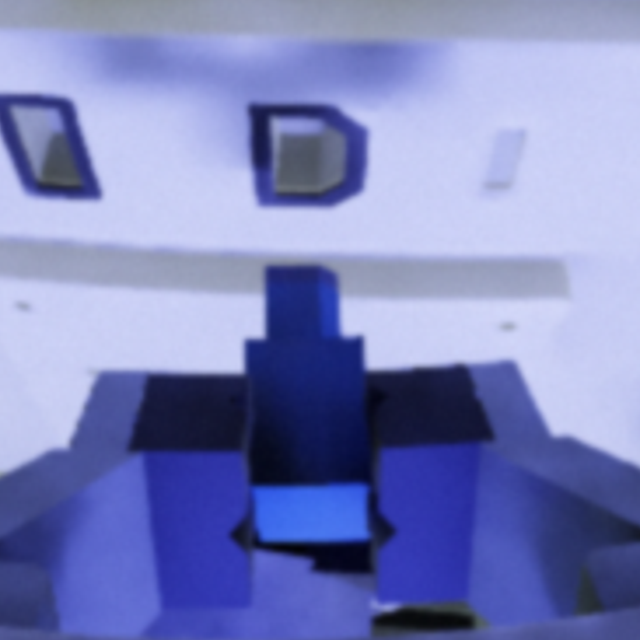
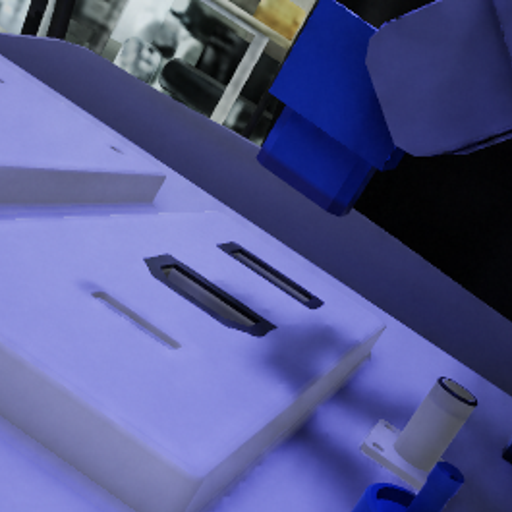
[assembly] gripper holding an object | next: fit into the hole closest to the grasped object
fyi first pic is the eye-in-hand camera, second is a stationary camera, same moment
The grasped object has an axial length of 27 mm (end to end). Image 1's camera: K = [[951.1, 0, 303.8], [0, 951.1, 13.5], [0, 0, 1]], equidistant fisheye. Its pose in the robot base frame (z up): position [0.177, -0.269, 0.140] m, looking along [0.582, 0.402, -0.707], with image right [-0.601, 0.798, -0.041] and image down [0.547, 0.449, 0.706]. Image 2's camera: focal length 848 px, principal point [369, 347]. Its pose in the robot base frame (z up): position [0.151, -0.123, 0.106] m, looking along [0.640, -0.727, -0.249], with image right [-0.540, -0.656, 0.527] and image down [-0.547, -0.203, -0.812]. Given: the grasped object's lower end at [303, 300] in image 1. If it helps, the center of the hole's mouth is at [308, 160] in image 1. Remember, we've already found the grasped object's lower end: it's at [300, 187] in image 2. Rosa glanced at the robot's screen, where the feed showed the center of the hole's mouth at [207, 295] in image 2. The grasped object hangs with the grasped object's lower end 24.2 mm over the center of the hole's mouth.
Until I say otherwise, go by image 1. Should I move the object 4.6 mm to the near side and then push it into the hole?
No. That move goes the wrong way. Swing the object's back end 4° left, pivoting on its leading end. Move the object 4.6 mm to the far side. Then push it straight in.
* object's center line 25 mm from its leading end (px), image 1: [311, 500]
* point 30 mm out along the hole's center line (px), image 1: [298, 360]
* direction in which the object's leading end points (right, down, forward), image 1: [-0.03, -0.68, 0.73]
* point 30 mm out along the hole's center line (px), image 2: [296, 141]
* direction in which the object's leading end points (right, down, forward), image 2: [-0.54, 0.78, 0.32]
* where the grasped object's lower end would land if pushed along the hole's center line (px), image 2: [228, 310]
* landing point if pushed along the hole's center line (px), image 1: [311, 140]

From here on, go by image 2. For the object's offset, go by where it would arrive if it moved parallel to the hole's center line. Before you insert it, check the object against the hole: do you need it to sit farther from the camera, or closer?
Farther

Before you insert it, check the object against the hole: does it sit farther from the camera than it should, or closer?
Closer
